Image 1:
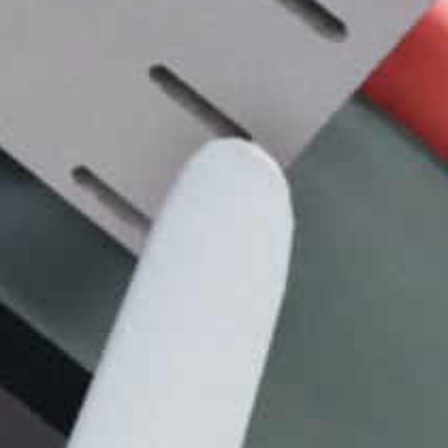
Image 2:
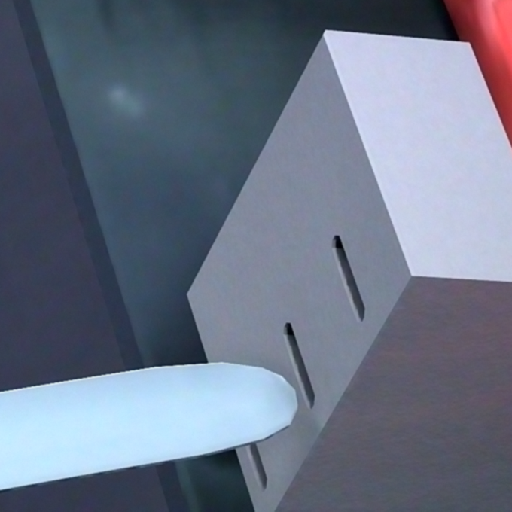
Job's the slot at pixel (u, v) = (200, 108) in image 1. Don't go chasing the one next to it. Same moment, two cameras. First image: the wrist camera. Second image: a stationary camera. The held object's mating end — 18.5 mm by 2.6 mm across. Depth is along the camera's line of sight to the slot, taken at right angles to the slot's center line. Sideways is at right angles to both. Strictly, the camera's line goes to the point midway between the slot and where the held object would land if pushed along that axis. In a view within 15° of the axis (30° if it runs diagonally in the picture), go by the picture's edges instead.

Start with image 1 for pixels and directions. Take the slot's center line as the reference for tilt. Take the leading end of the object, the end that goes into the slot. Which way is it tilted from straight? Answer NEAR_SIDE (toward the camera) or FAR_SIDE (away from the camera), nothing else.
NEAR_SIDE

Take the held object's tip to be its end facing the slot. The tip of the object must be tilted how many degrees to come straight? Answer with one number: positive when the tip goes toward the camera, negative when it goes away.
-5°

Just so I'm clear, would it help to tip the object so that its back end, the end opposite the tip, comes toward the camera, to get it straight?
Yes

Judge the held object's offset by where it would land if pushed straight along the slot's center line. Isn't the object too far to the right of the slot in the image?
Yes

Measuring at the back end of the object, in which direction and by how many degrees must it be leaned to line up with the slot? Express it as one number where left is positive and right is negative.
+10°

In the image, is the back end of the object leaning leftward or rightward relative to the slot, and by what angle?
Rightward, 10°

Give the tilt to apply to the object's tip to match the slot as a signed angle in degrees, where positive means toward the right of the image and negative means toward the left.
+10°
